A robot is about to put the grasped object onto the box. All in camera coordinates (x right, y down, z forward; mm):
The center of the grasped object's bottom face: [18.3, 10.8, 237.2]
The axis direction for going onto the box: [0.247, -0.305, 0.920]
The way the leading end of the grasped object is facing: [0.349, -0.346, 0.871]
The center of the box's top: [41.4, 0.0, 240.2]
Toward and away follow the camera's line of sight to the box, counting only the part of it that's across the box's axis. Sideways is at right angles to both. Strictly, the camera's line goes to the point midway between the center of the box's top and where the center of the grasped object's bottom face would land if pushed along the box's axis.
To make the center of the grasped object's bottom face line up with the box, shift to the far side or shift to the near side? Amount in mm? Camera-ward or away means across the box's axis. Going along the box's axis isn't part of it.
15.5 mm to the near side

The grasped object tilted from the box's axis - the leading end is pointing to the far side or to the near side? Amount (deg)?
5.0° to the near side

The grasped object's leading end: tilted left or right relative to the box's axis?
Right

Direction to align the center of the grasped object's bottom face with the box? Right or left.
Right
